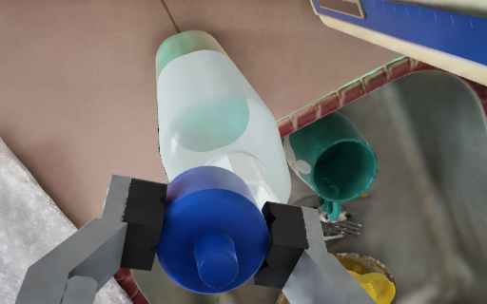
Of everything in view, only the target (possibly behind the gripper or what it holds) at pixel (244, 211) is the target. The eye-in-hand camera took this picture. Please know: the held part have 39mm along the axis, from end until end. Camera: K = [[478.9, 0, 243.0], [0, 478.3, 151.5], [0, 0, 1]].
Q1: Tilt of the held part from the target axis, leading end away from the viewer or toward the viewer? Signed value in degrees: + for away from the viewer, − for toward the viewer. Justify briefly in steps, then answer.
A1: If it were straight, the held part would be seen about 30° from end-on
It's seen about 21° from end-on
Its back end leans 30 - 21 = 9° toward the viewer, so its leading end points away from the viewer
Final answer: 9
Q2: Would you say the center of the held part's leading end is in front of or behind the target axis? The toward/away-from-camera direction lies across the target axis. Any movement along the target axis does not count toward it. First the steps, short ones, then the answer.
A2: Leading end at (206, 211), target at (244, 211)
Gap along the axis ≈ 5.5 mm
Pushed straight on, it lands at (205, 202)
Its miss has a component of 19.6 px toward the viewer
Scale that way ≈ 2.77 px/mm
Offset = 19.6 / 2.77 = 7.1 mm
Final answer: in front
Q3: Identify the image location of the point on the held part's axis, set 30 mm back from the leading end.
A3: (215, 255)
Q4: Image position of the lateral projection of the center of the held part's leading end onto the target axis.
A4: (247, 220)
